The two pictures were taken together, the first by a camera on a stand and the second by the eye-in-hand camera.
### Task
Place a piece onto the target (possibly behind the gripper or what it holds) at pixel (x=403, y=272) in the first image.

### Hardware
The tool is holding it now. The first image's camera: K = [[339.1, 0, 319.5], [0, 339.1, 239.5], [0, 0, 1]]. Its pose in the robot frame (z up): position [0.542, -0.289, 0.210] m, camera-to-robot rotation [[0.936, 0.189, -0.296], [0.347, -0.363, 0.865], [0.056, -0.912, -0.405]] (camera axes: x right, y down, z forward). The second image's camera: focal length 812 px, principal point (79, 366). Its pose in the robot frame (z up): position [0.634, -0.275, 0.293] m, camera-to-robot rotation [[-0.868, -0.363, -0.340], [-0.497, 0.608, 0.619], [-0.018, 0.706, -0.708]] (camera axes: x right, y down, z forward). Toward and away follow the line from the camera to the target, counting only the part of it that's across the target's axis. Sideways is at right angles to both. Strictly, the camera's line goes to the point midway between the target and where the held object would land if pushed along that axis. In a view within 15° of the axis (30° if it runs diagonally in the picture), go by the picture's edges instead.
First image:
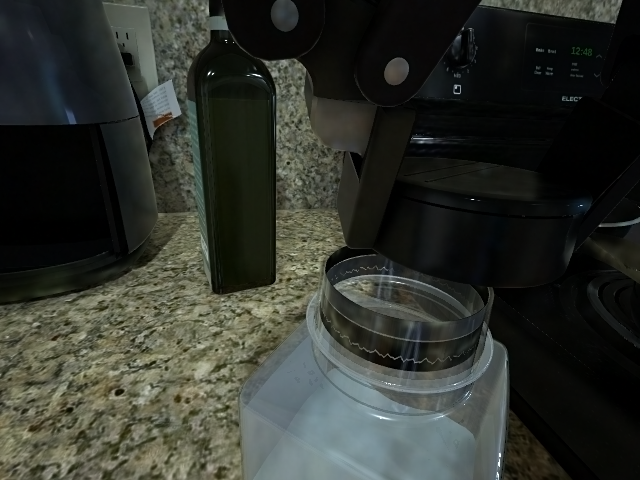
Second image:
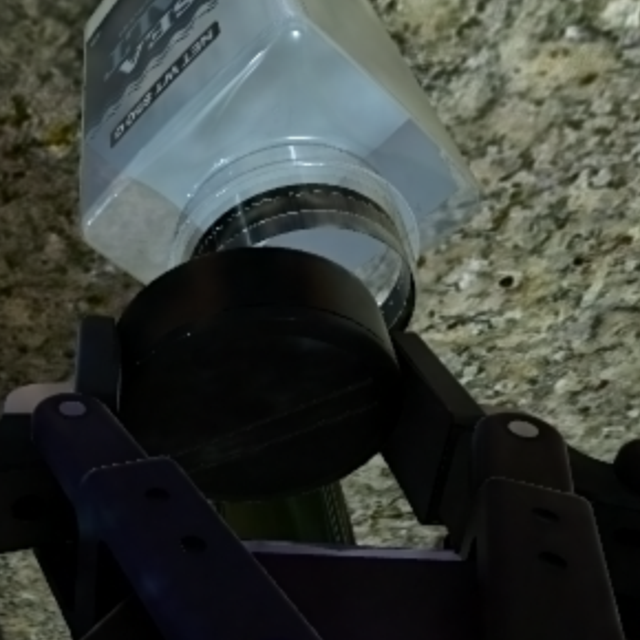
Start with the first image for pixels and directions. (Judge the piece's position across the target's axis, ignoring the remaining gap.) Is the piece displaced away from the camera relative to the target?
Yes
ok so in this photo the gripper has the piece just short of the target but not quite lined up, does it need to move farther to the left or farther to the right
farther to the left
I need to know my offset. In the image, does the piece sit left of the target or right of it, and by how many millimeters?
Right of it, 11.6 mm
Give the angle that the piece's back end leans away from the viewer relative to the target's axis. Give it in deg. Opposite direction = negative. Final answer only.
1
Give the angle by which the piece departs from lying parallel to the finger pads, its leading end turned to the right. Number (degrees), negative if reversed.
1
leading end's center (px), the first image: (453, 240)
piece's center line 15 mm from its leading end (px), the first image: (465, 189)
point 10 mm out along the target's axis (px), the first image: (409, 241)
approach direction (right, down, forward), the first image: [-0.06, 0.91, 0.41]
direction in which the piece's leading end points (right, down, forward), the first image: [-0.06, 0.92, 0.38]
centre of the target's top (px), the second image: (303, 316)
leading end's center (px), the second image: (243, 350)
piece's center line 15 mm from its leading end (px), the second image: (252, 405)
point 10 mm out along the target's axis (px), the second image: (312, 349)
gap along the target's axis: 9.9 mm
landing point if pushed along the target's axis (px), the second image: (237, 318)
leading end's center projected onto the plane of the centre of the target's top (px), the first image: (446, 270)
